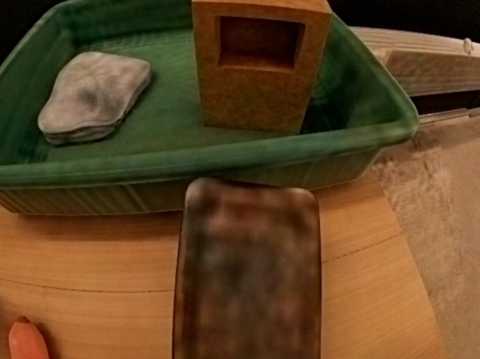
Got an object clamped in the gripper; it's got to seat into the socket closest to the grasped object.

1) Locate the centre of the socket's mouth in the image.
(257, 45)
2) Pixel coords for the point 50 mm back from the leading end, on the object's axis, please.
(242, 316)
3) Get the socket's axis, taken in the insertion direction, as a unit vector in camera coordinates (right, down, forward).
[0.04, -0.75, 0.65]
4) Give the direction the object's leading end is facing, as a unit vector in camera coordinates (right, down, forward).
[0.02, -0.83, 0.56]
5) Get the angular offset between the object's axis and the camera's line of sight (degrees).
72°
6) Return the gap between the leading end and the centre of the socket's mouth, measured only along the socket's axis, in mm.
86.8 mm
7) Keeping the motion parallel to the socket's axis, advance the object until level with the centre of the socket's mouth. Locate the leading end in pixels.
(256, 68)
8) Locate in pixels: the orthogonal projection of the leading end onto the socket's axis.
(247, 174)
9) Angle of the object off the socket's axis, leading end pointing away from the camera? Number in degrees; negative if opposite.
-7
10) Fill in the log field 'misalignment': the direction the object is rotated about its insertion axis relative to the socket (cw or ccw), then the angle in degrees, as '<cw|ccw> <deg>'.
cw 12
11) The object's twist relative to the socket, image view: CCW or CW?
CW
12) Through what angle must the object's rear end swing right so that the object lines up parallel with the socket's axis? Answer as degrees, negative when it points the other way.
-2
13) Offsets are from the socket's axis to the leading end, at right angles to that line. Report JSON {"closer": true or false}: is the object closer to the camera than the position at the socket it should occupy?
{"closer": false}
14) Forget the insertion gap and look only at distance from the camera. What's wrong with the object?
Too far from the camera.
